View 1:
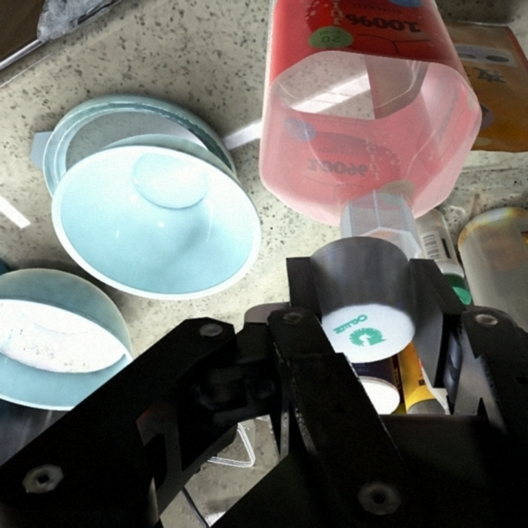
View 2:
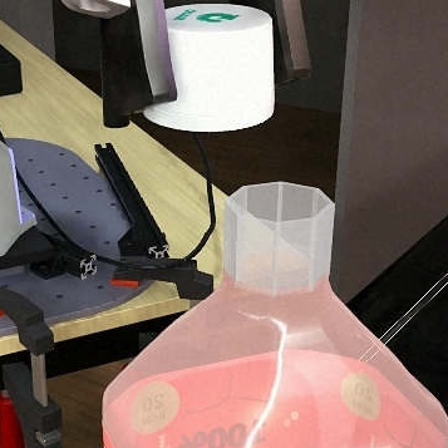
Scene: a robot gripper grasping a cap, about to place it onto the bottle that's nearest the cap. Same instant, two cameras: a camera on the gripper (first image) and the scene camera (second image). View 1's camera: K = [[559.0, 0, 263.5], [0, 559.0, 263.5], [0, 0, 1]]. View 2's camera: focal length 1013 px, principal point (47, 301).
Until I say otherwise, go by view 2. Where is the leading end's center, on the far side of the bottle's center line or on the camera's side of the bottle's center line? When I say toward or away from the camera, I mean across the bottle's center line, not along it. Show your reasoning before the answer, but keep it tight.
View 2: leading end at (207, 110), bottle at (278, 202)
View 1: leading end at (355, 273), bottle at (381, 254)
Let g be the gap along the axis, d the offset away from view 2's camera, and s the offset to the right in view 2
s ≈ -18.5 mm
In view 2 it looks 22.6 mm out along the axis: 0.92 g + 0.4 d + 0.02 s = 22.6
In view 1 it looks 4.3 mm out along the axis: 0.72 g - 0.48 d + 0.49 s = 4.3
Solving: g = 22.4 mm, d = 5.8 mm
Answer: far side
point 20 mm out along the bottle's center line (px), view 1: (388, 298)
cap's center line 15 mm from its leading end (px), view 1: (360, 311)
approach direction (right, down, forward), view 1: [0.03, -0.72, 0.69]
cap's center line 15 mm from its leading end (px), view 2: (209, 51)
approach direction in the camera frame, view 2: [0.07, 0.87, 0.48]
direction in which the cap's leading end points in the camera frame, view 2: [0.04, 0.87, 0.49]
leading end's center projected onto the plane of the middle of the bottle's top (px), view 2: (206, 192)
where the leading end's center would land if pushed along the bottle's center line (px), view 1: (349, 224)
